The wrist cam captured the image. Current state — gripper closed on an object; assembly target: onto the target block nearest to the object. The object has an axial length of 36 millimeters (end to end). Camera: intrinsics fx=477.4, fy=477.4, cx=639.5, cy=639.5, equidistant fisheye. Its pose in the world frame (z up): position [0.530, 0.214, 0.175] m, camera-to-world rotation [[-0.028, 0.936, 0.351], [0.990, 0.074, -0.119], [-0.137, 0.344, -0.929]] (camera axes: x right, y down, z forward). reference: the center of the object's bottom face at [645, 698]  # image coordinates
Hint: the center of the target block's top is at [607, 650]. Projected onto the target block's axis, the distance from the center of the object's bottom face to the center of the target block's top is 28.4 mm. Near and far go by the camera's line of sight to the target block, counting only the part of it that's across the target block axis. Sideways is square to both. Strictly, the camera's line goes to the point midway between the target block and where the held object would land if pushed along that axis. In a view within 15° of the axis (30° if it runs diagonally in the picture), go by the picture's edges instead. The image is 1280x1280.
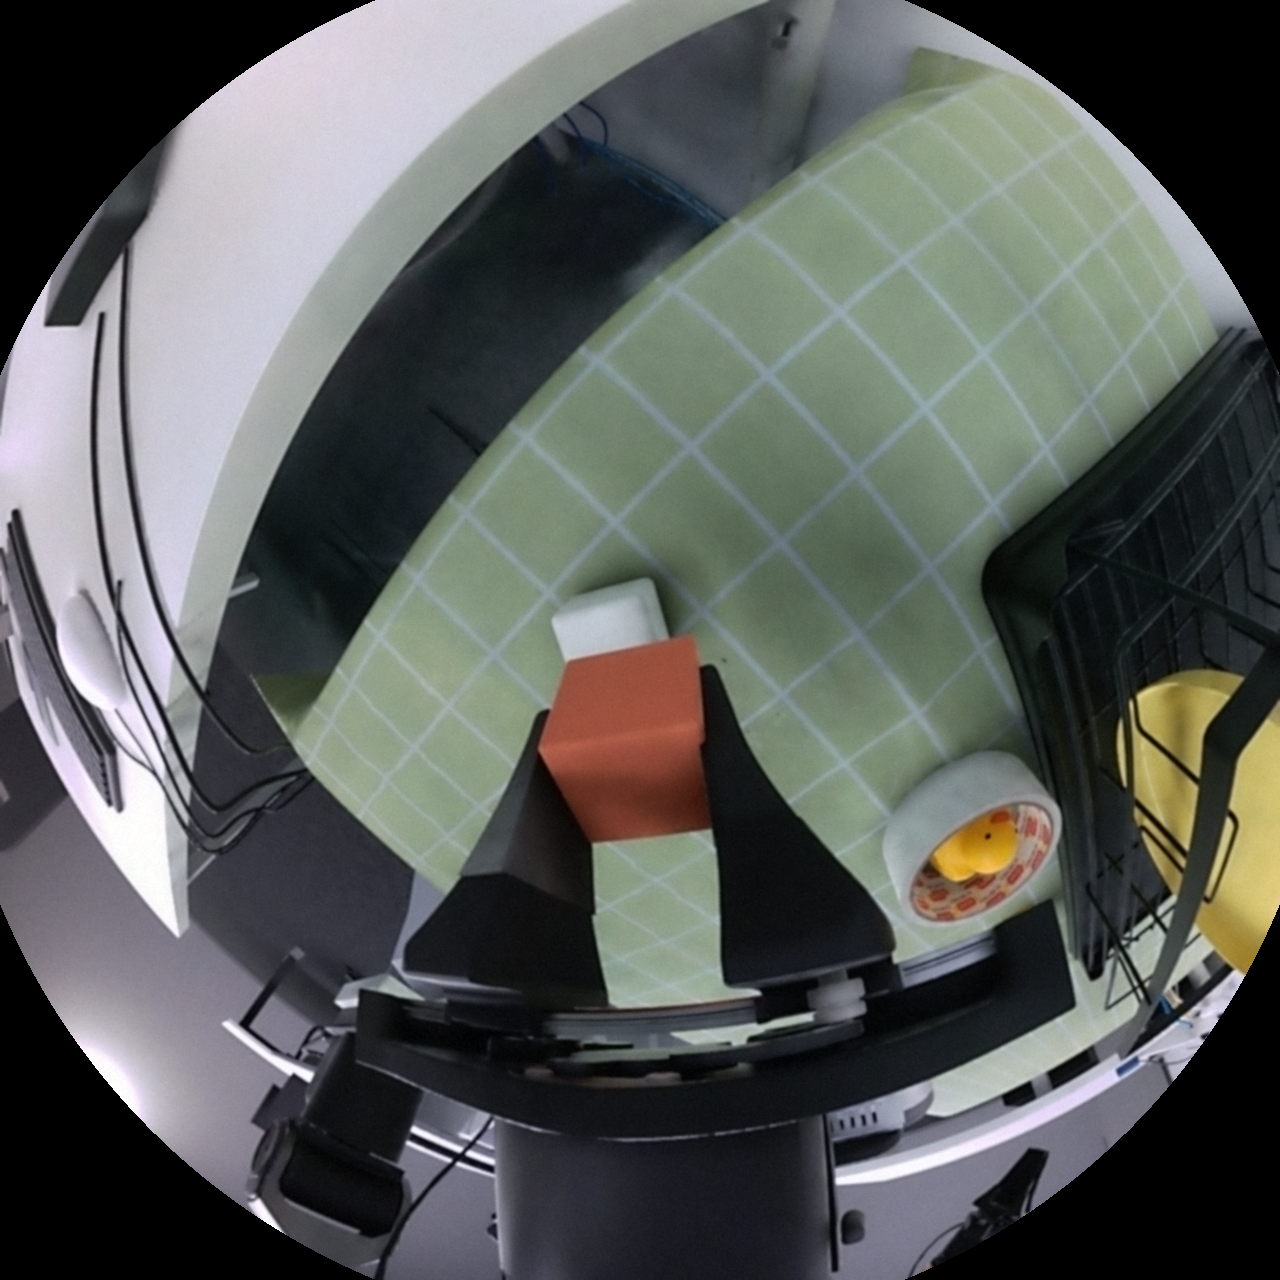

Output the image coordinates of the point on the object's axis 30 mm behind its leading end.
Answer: [639, 775]

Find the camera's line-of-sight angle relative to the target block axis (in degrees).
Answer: 24.5°

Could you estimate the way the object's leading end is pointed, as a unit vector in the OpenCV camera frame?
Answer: [0.05, -0.50, 0.86]

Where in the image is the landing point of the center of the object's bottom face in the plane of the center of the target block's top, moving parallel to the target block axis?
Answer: [656, 659]

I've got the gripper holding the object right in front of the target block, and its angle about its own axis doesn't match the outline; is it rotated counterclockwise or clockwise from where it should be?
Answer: It's rotated 1.8° clockwise from where it should be.

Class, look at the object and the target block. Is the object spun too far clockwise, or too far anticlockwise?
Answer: clockwise

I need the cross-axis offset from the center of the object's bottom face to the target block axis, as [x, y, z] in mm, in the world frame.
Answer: [-2.0, -16.6, 0.0]

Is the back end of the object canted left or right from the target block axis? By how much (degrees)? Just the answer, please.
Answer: right, 7.8°

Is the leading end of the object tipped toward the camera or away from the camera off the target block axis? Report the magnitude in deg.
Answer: toward, 7.4°

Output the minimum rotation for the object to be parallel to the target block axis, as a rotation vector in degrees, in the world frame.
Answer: [5, -10, 0]

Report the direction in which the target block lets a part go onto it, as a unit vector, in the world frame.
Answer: [0.00, 0.00, -1.00]

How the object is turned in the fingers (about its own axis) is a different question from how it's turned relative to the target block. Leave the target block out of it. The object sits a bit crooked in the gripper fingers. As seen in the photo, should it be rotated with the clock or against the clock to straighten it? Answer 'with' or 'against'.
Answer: against

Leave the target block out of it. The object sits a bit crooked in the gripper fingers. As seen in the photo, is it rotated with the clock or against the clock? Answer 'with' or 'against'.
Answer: with
